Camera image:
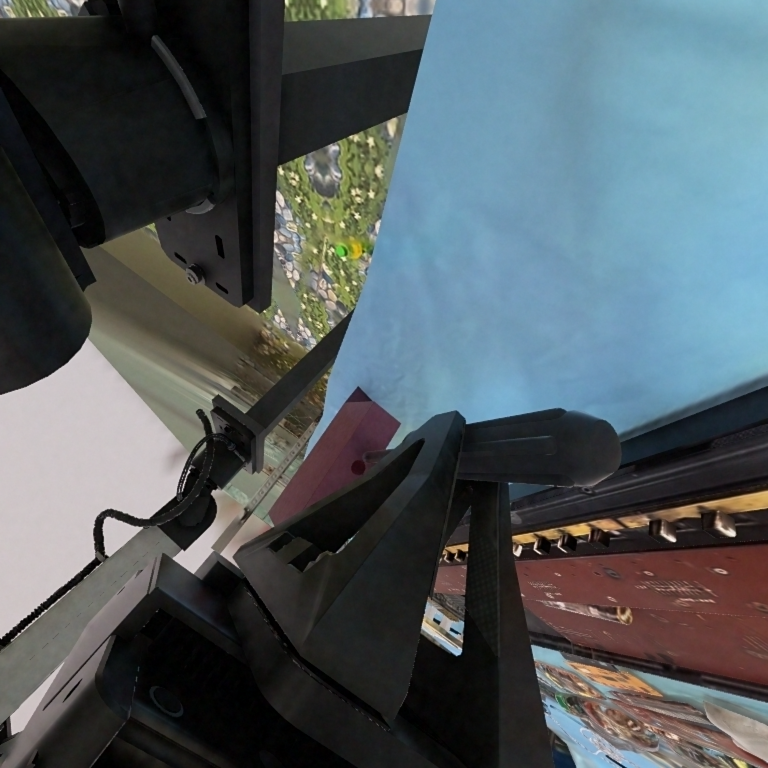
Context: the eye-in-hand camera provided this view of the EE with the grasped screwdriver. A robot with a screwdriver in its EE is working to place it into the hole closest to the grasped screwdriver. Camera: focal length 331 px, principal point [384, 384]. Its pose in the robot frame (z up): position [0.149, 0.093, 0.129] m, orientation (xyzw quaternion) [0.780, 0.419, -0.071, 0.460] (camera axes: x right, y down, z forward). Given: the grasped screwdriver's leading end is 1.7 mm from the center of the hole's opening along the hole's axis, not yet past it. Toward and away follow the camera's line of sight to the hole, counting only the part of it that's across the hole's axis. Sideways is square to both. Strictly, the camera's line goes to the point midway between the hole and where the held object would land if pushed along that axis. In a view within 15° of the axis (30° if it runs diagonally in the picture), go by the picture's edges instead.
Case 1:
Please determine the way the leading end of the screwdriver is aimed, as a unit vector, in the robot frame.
[0.09, -0.99, -0.11]
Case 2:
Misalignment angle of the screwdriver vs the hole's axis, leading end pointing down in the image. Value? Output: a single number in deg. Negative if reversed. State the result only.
+8
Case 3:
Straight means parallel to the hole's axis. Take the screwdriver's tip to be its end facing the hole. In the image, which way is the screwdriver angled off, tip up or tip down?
Tip down
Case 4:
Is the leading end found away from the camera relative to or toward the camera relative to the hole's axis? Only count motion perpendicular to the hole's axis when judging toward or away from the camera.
away
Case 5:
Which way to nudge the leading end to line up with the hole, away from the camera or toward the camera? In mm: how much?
2 mm toward
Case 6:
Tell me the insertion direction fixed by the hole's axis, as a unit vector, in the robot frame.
[0.00, -0.97, -0.23]
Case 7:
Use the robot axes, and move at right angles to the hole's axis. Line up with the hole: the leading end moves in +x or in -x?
+x
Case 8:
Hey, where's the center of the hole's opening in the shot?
[358, 467]
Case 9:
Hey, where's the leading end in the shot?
[366, 457]
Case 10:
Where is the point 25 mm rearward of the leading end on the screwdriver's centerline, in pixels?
[388, 456]
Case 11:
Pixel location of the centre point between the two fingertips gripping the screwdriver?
[470, 437]
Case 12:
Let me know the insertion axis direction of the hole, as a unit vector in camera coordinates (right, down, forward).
[-0.46, 0.07, 0.89]
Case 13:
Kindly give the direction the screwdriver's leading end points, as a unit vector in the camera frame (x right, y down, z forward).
[-0.47, 0.21, 0.85]
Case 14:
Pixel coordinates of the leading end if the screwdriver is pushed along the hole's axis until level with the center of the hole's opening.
[365, 457]
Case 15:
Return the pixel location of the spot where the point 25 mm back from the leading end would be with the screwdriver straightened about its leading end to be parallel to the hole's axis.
[387, 464]
